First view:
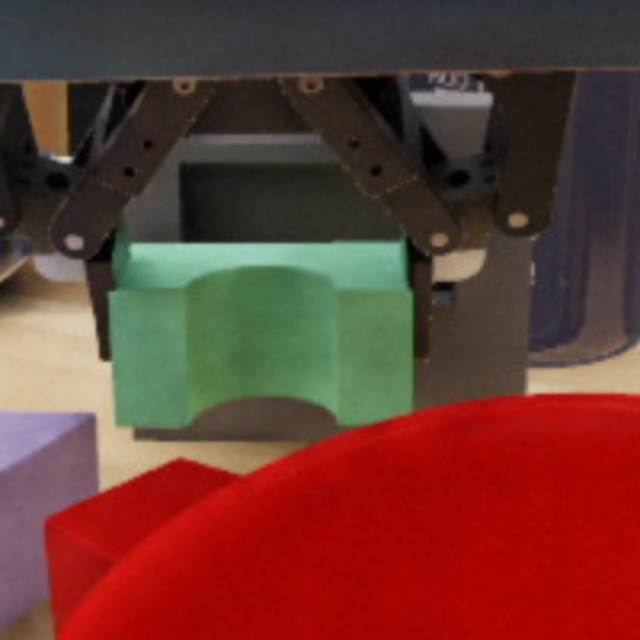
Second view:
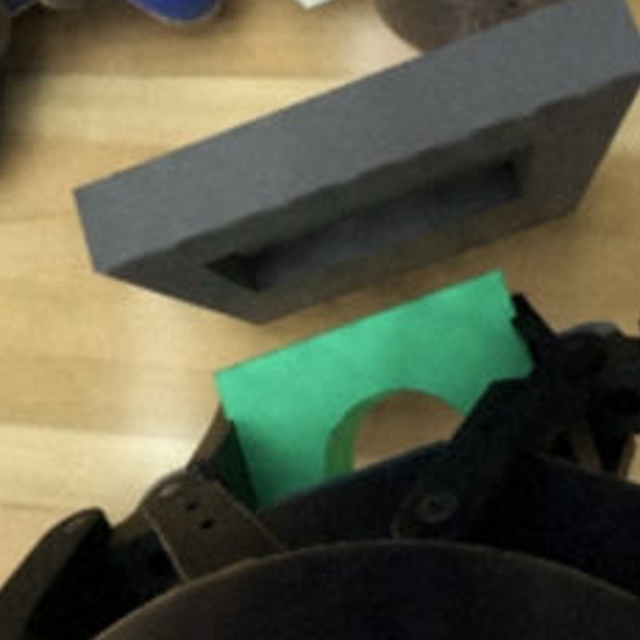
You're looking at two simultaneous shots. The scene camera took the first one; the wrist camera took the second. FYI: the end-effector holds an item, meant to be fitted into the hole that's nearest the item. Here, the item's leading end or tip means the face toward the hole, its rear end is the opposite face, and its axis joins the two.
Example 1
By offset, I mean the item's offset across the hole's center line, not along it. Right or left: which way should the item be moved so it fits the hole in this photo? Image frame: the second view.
right

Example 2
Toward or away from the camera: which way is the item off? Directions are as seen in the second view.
Away from the camera

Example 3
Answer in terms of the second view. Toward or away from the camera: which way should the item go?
Toward the camera

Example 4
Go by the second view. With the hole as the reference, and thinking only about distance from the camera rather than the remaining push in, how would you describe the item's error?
Further from the camera than the target
